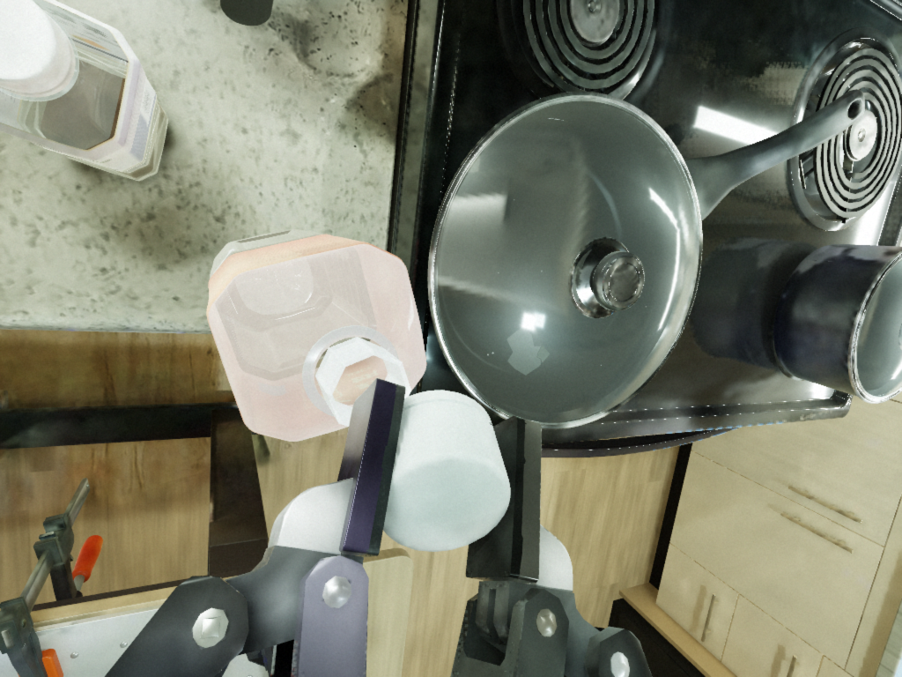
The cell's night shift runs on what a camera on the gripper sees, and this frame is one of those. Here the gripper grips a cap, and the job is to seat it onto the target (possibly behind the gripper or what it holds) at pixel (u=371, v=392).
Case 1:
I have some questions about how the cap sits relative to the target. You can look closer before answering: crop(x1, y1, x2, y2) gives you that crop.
crop(300, 290, 580, 570)
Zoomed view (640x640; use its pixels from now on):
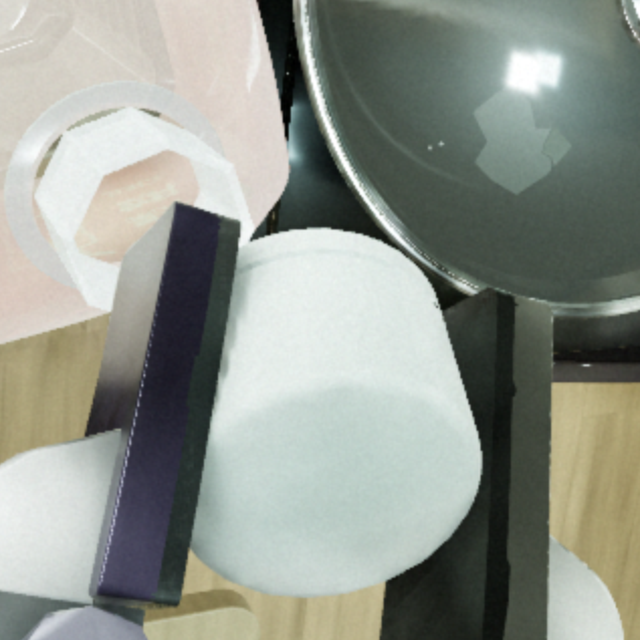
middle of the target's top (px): (163, 233)
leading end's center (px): (304, 342)
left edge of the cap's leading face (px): (162, 344)
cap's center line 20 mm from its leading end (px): (328, 472)
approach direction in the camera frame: [-0.42, -0.23, 0.88]
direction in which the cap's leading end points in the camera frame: [-0.15, -0.46, 0.87]
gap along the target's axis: 30.8 mm
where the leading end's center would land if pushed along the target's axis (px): (218, 251)
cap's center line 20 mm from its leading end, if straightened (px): (383, 425)

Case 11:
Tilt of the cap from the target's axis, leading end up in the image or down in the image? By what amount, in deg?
up, 13.4°

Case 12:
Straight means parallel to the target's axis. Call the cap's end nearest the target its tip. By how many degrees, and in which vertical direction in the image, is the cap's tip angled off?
13.4° up

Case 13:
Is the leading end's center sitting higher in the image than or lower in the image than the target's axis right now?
lower

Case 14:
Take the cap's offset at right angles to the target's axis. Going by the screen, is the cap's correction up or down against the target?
The correction is up on the screen.

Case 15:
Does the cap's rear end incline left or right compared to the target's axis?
left

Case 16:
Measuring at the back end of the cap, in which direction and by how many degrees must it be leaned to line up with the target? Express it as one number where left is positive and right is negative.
-15.5°
